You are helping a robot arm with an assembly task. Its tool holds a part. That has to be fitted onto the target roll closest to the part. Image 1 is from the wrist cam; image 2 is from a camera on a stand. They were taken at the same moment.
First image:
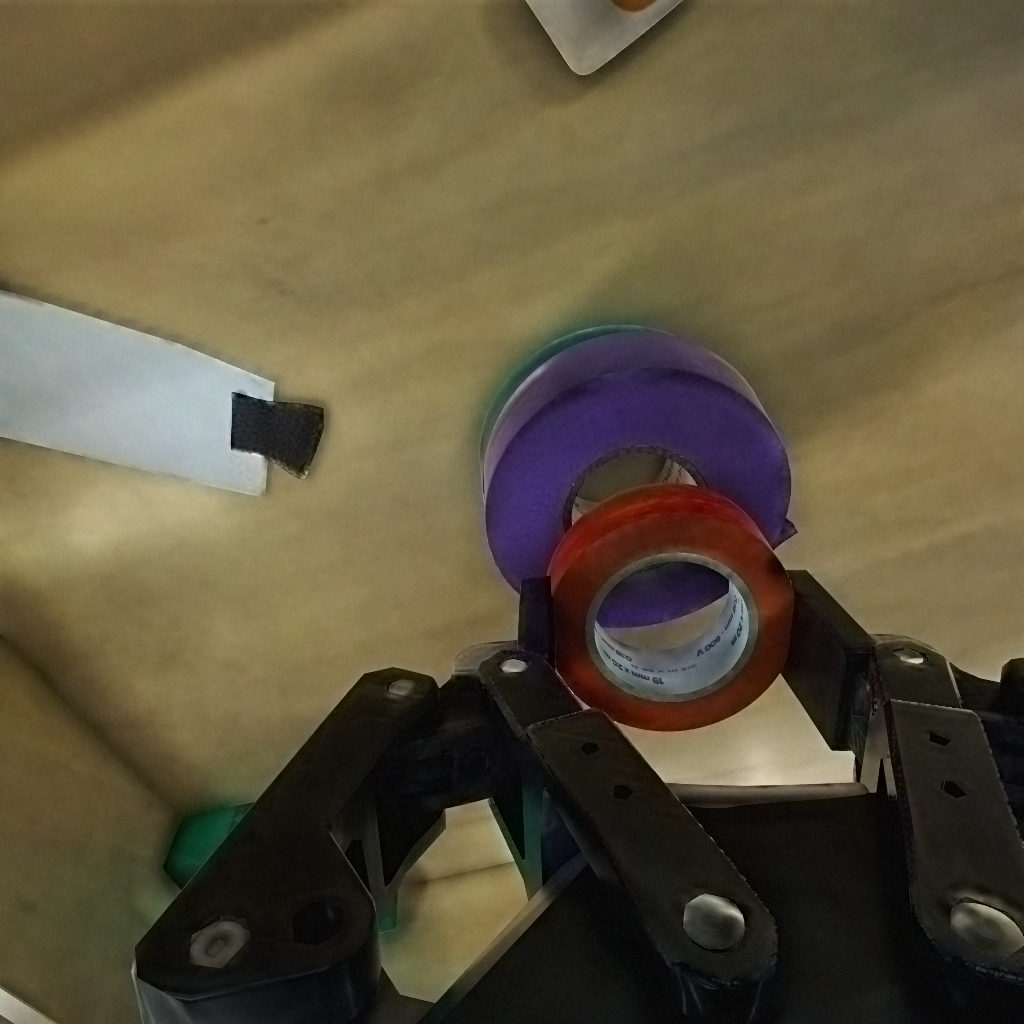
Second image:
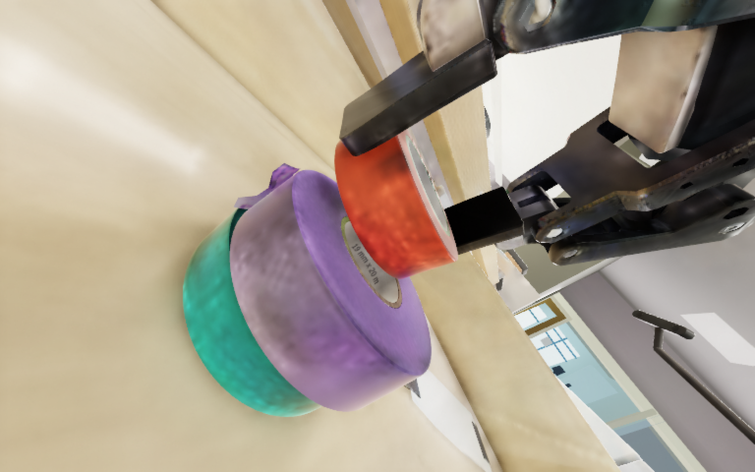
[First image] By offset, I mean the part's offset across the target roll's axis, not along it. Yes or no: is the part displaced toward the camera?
No

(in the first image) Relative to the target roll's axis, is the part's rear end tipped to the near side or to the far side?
near side

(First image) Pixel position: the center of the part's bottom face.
(658, 589)

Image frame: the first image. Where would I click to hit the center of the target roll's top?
(635, 514)

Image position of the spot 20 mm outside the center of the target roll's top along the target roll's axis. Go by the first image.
(651, 565)

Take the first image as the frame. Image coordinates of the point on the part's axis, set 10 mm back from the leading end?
(665, 608)

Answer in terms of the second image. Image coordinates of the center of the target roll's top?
(374, 258)

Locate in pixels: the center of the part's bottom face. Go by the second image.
(379, 209)

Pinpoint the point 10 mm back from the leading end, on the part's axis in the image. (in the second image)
(404, 198)

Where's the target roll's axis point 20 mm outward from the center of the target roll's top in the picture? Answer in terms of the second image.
(426, 226)

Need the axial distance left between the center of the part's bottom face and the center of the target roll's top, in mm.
9.0 mm

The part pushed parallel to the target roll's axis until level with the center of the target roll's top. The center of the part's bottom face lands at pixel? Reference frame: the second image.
(359, 223)

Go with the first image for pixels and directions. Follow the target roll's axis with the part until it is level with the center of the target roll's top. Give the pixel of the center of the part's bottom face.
(651, 566)
